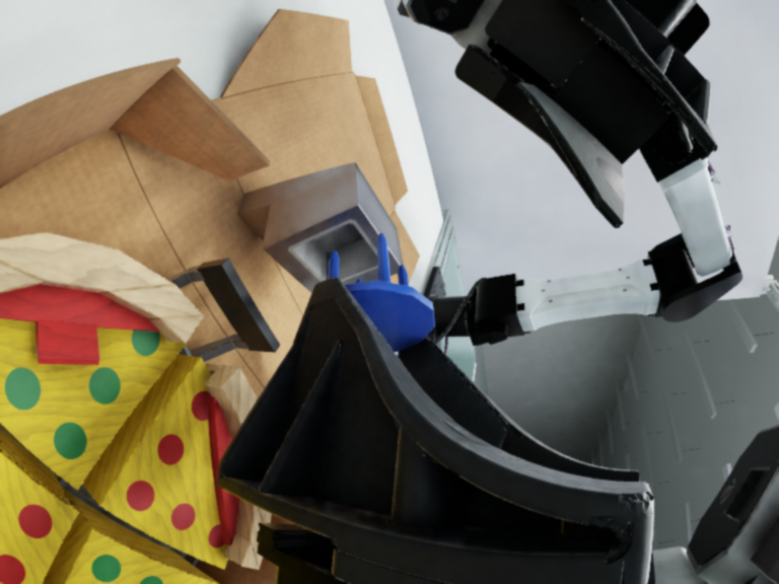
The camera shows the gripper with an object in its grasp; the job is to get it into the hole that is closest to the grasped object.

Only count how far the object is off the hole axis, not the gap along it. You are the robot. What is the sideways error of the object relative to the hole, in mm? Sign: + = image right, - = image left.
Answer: +15 mm
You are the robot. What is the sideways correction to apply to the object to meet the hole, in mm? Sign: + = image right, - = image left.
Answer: -15 mm
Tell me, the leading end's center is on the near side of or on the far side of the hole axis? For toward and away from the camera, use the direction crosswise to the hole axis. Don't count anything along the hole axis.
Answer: Near side
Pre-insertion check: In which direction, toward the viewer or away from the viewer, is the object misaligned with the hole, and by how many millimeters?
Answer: Toward the viewer, 2 mm
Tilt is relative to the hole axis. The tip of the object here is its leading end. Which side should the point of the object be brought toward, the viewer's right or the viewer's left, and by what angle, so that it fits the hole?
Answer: The viewer's left, 3°
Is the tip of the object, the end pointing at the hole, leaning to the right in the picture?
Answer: Yes
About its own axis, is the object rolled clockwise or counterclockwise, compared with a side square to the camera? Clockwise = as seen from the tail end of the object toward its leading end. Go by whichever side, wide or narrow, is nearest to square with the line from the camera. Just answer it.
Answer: Counterclockwise
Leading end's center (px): [369, 258]
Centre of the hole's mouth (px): [338, 256]
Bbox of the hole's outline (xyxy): [291, 221, 382, 284]
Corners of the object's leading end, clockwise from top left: [330, 251], [383, 231], [405, 266], [357, 282]
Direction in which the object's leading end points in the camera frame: [-0.06, -0.81, 0.59]
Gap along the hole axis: 5 mm
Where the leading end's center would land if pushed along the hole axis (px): [368, 251]
